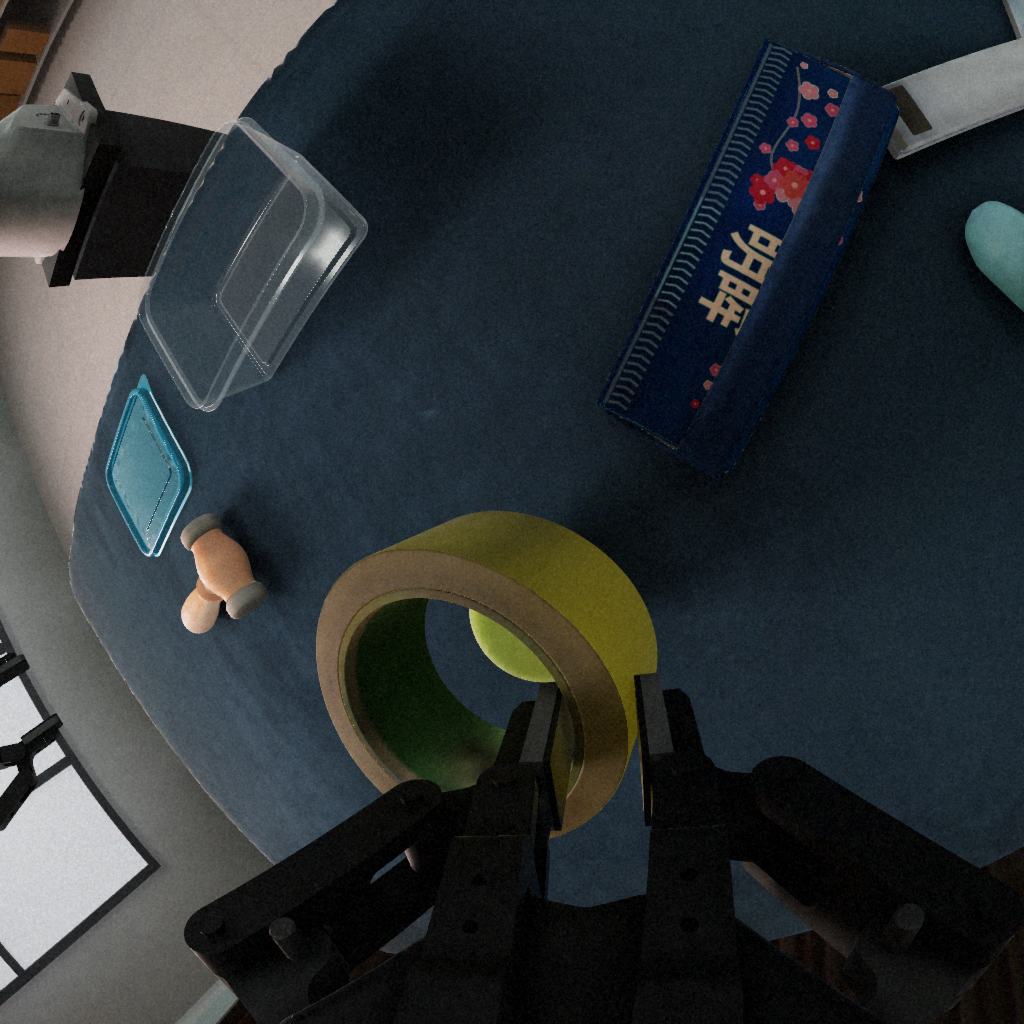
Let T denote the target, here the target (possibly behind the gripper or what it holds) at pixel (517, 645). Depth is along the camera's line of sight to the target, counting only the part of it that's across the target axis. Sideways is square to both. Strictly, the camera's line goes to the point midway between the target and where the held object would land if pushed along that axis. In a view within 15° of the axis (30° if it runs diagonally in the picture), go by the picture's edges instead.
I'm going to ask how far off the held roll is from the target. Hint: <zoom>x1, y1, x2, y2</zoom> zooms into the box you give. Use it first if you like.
<zoom>320, 360, 750, 790</zoom>
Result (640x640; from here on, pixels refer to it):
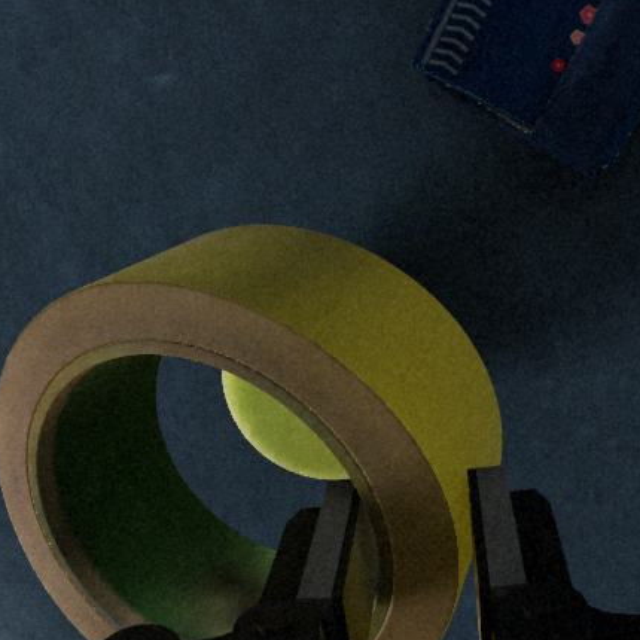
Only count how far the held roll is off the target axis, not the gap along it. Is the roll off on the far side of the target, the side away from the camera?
No
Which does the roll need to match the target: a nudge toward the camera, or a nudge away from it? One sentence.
It needs a nudge away from the camera.
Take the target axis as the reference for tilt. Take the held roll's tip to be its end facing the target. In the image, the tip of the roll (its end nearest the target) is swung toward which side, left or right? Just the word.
right
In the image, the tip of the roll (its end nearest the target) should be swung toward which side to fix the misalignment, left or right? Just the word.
left
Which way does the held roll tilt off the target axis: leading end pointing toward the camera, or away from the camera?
away
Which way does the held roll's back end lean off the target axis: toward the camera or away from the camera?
toward
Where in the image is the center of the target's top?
[293, 424]
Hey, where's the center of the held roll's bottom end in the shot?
[288, 431]
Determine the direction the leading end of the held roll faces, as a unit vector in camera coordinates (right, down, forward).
[0.39, -0.20, 0.90]
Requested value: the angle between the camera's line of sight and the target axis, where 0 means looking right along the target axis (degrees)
39 deg
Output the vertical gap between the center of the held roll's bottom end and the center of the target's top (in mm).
7.6 mm
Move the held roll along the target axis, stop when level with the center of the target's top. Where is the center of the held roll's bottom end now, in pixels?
[299, 415]
